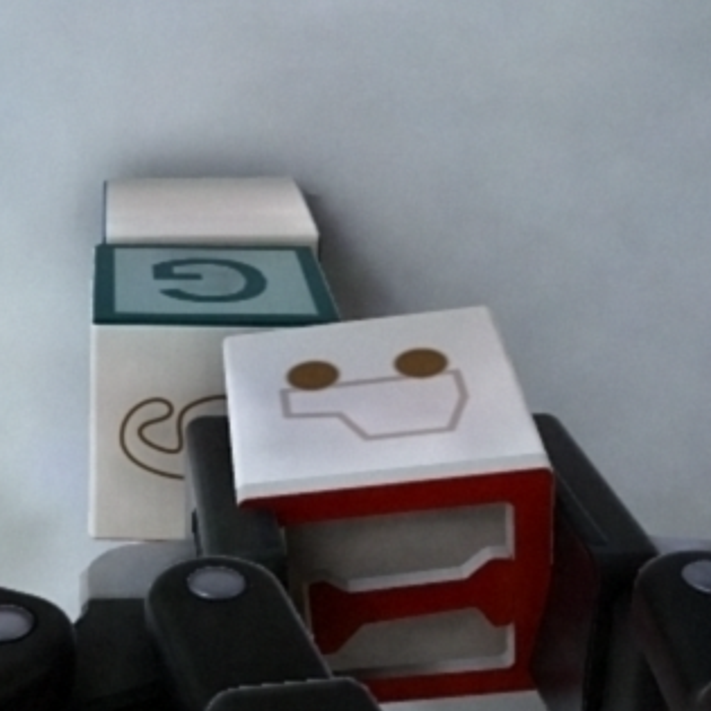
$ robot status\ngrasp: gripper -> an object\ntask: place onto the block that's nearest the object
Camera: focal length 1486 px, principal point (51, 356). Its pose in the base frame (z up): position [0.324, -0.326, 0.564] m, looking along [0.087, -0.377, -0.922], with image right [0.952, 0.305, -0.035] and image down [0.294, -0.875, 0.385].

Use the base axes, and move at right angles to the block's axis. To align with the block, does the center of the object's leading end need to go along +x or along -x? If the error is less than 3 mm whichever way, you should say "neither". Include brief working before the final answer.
Move right ≈ -17.5 mm, along [0.83, 0.56, 0.00]
Move farther from the camera ≈ -1.2 mm, along [0.56, -0.83, 0.00]
x: -17.5 × 0.83 + -1.2 × 0.56 = -15.2 mm
=> -x

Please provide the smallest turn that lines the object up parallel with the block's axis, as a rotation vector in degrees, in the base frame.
[-11, -3, 0]

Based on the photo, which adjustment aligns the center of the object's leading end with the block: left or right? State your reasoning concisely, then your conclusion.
Leading end at (362, 423), block at (212, 437)
Gap along the axis ≈ 3.6 mm
Pushed straight on, it lands at (357, 410)
Its miss has a component of 146.7 px right
Scale that way ≈ 8.36 px/mm
Offset = 146.7 / 8.36 = 17.5 mm
=> left

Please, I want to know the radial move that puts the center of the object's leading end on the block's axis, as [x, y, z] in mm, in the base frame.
[-15.2, -8.9, 0.0]

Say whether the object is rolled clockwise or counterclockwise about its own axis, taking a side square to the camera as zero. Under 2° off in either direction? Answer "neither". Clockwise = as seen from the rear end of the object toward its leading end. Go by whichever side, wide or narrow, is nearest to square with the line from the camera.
clockwise

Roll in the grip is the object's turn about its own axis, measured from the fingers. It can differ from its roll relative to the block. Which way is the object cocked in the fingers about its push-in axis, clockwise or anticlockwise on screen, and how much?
anticlockwise, 9°

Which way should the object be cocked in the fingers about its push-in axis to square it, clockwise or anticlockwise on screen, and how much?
clockwise, 9°

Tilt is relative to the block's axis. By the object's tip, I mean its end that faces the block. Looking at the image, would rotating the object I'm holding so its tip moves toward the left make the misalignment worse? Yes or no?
No

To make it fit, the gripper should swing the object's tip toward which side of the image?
Left

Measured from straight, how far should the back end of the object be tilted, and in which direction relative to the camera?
10°, toward the camera

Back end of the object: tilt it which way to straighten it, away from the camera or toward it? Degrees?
Toward the camera, 10°

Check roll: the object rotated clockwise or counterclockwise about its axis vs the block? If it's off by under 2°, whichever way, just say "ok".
counterclockwise

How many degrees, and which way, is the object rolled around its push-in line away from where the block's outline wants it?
9° counterclockwise.

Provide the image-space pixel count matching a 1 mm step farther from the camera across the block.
7.4

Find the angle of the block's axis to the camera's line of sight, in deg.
26

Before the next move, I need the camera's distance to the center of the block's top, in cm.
18.2 cm

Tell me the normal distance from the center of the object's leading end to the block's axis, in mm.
17.6
